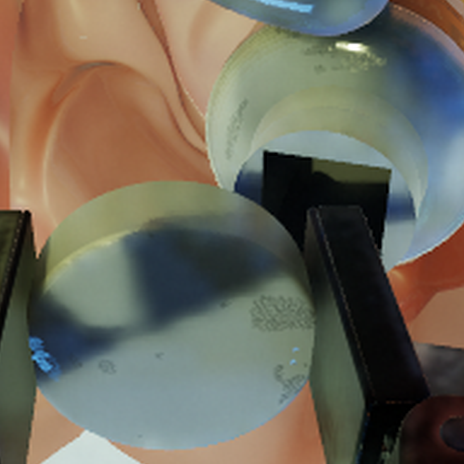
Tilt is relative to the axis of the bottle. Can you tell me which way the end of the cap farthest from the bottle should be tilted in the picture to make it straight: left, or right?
Left

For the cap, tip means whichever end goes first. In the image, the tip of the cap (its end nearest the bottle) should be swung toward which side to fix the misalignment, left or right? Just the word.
right

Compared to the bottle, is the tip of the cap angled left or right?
Left.

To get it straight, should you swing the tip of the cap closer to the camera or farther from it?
closer

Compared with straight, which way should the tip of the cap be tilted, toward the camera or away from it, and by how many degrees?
Toward the camera, 9°

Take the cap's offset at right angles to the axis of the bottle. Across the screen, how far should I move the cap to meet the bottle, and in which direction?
15.8 mm to the right

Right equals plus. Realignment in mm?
15.8 mm
